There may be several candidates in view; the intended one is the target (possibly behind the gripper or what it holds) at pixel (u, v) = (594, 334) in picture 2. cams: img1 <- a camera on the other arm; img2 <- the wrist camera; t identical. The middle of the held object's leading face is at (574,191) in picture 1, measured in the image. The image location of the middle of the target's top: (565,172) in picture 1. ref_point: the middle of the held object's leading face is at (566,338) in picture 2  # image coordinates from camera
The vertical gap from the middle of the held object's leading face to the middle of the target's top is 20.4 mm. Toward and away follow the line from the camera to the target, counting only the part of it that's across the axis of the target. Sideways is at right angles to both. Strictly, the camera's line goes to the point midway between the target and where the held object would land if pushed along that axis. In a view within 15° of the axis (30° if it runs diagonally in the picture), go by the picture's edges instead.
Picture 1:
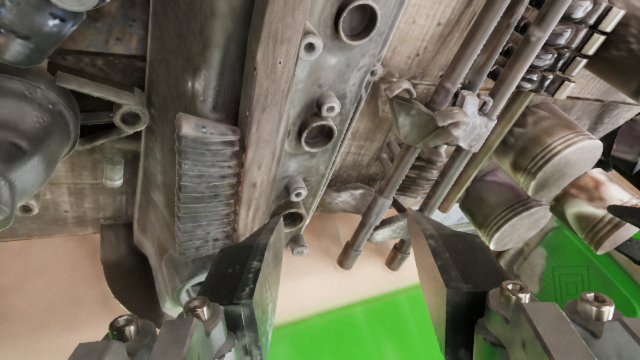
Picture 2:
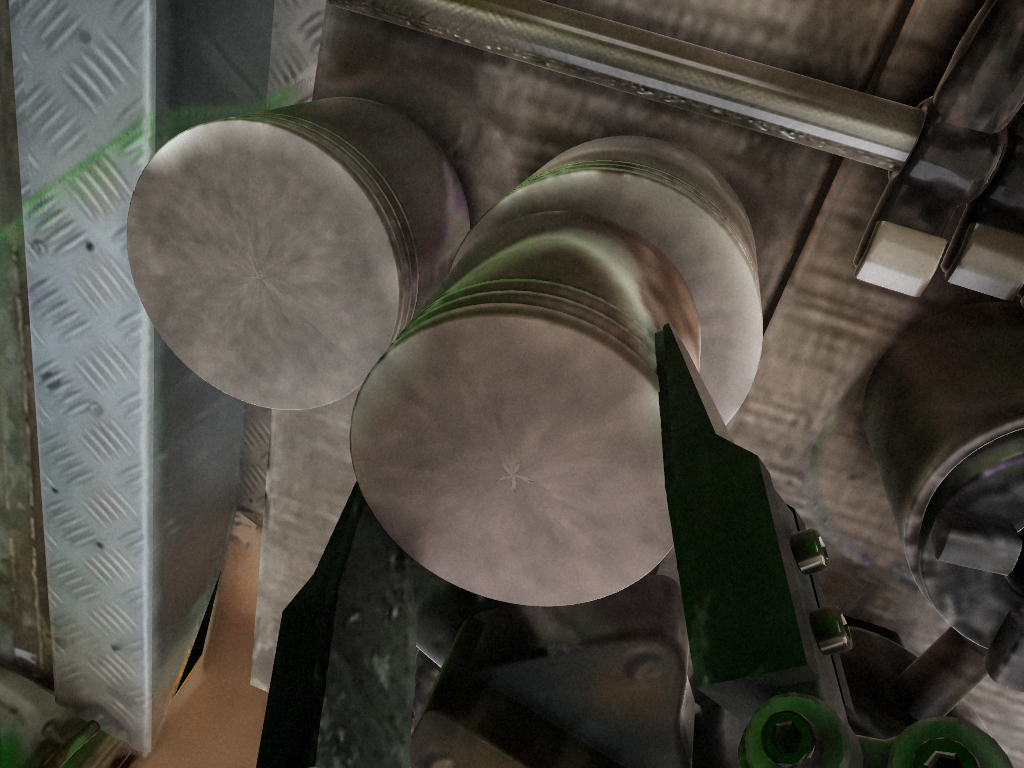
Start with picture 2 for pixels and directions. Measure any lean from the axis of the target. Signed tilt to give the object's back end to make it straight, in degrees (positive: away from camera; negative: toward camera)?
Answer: -4°
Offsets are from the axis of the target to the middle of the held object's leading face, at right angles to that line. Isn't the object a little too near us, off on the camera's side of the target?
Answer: Yes
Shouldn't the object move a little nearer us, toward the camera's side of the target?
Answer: No
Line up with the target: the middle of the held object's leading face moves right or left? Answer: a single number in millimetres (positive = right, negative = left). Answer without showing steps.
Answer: +5
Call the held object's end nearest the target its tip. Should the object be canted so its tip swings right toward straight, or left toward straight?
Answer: Right
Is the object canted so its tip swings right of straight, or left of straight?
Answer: Left
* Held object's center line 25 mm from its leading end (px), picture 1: (598,210)
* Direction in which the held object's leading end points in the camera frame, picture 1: [-0.42, -0.66, 0.62]
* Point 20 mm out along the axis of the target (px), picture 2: (580,366)
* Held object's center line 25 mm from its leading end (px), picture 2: (544,394)
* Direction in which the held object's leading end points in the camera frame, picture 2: [0.22, -0.47, 0.85]
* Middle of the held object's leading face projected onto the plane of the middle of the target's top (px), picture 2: (582,308)
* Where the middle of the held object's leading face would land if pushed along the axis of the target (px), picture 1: (558,175)
